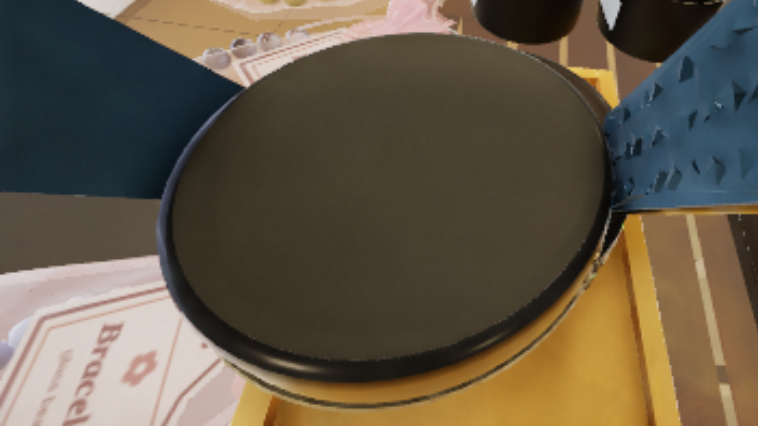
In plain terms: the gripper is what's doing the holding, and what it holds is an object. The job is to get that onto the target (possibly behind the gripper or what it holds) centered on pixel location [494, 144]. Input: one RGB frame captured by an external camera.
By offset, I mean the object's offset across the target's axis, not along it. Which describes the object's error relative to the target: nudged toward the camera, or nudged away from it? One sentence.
It's nudged toward the camera.
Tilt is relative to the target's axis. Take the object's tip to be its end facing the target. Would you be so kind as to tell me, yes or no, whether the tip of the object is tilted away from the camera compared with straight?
No
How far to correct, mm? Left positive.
-13.7 mm
